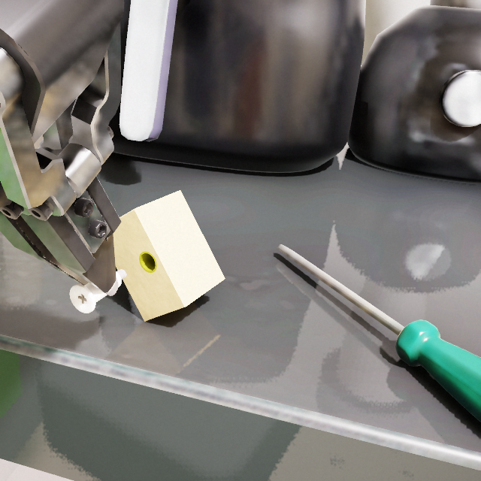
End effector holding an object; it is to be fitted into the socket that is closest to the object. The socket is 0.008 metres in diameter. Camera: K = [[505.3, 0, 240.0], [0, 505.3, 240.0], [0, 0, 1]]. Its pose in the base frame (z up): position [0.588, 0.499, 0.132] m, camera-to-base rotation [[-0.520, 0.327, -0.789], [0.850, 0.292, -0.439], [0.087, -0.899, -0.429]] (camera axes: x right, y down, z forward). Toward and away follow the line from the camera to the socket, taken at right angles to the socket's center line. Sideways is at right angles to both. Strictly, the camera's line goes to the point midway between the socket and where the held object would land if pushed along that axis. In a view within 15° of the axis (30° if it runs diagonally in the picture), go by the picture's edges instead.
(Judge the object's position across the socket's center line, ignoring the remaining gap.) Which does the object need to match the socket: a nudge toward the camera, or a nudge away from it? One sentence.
It needs a nudge away from the camera.

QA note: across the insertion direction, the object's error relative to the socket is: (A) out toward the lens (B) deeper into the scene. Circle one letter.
A

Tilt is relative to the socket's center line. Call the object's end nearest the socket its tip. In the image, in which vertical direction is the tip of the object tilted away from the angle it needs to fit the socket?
Up

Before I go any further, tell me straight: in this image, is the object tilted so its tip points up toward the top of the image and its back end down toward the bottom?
Yes

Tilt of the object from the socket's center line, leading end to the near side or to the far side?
far side

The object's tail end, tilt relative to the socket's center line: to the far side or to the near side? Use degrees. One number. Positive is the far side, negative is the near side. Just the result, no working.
-4.2

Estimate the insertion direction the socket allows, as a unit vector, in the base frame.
[-1.00, 0.00, 0.00]

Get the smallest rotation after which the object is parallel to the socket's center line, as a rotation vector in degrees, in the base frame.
[0, 0, -5]

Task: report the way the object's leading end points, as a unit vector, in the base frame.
[-1.00, -0.09, 0.00]
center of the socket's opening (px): (147,262)
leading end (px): (123,272)
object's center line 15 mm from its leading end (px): (97,289)
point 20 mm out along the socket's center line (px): (113,280)
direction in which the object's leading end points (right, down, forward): [0.44, -0.35, 0.83]
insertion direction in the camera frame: [0.52, -0.33, 0.79]
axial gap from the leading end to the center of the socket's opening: 16.3 mm
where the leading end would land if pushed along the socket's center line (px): (150,258)
